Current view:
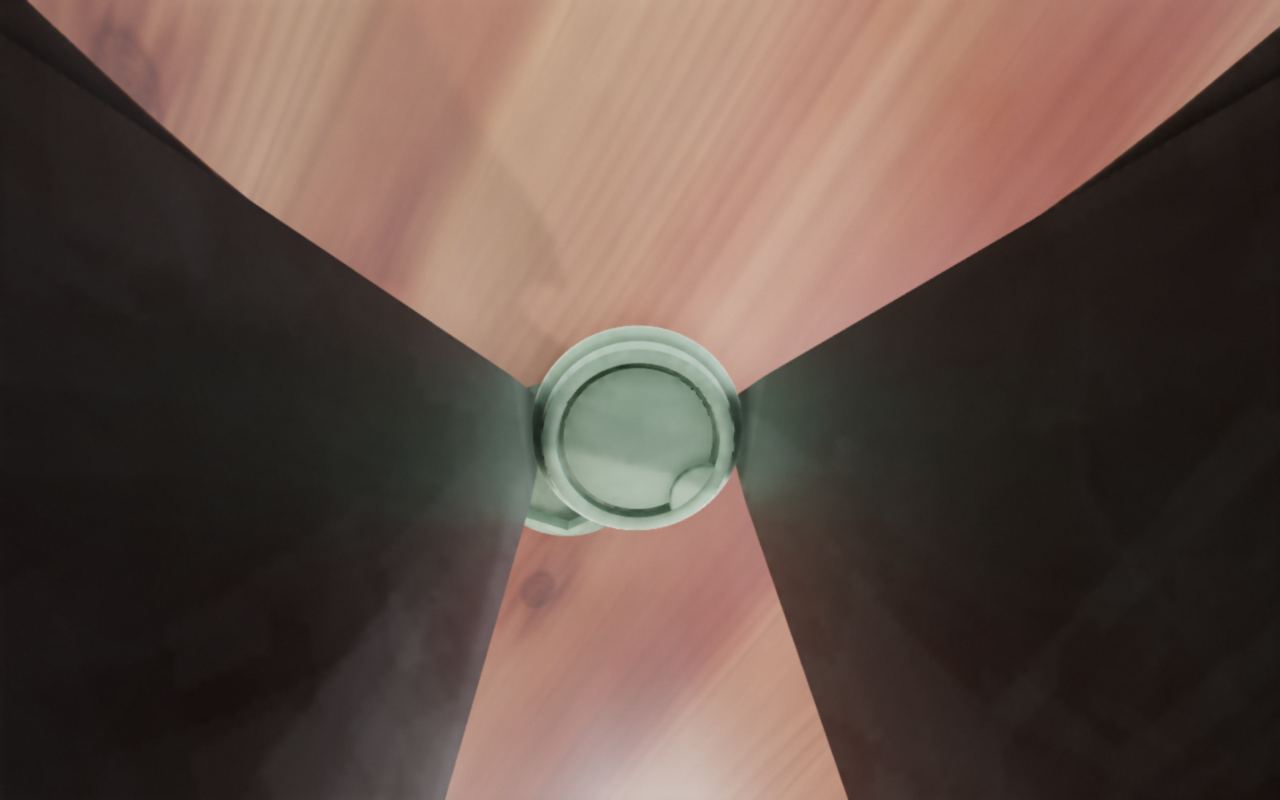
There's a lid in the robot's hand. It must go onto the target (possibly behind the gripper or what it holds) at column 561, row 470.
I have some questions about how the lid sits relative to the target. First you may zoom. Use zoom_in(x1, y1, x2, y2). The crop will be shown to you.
zoom_in(340, 80, 860, 600)
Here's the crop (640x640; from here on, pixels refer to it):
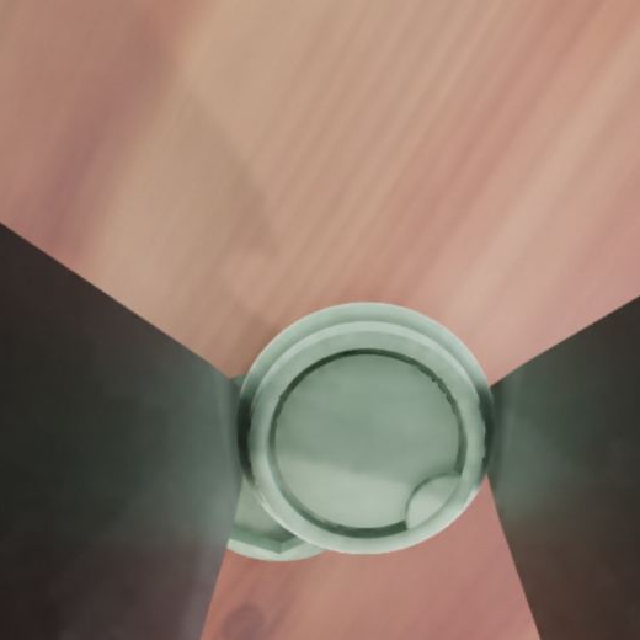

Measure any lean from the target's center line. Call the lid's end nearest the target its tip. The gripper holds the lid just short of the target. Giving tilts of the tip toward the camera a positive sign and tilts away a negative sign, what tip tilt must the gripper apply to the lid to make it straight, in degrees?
+2°

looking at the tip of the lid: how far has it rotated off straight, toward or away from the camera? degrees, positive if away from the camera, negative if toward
+2°

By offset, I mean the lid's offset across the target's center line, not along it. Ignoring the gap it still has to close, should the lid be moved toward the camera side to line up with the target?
No

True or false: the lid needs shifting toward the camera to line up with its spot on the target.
False

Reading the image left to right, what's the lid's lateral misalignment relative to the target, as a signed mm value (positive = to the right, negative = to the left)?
+12.5 mm

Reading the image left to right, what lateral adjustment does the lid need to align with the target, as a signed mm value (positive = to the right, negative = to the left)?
-12.5 mm

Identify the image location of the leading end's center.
(366, 430)

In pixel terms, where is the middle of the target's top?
(272, 480)

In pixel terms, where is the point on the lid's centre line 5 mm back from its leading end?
(366, 442)

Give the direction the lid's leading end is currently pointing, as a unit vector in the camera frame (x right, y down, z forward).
[-0.03, -0.26, 0.97]

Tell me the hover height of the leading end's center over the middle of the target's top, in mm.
13.9 mm

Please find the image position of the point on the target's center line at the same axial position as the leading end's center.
(259, 519)

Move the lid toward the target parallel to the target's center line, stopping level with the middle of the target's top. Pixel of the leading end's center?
(365, 401)
